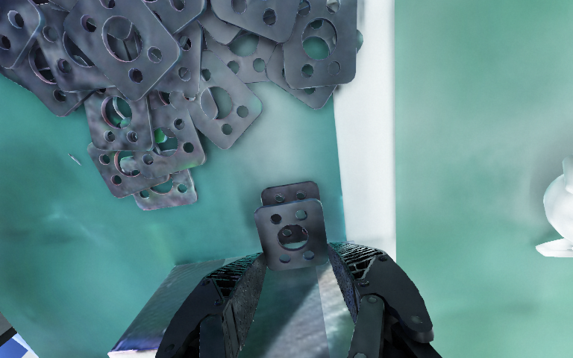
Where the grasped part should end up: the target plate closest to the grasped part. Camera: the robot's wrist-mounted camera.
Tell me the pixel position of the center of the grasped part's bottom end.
(292,235)

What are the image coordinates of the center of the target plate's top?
(293,215)

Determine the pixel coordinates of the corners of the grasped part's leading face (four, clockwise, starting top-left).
(252,207), (320,196), (329,261), (268,270)

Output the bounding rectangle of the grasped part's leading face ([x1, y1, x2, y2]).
[252, 196, 329, 270]

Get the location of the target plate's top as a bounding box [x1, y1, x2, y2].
[258, 180, 326, 245]

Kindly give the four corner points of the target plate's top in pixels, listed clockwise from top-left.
(258,189), (318,180), (326,238), (272,245)

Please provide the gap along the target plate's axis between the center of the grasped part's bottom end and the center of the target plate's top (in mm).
27.9

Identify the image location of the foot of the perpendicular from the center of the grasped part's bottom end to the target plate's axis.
(294,232)

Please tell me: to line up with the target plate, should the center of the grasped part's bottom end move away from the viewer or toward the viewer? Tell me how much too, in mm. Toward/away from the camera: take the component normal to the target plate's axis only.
3.1 mm toward

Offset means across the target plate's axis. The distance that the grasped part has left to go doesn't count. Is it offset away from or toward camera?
Away

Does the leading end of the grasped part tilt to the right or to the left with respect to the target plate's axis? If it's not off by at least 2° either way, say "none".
none

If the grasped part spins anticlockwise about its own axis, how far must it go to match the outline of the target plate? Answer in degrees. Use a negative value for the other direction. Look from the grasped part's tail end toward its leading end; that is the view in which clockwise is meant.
0

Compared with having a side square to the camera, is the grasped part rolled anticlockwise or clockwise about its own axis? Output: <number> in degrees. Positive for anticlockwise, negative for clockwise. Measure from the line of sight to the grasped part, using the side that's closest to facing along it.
9
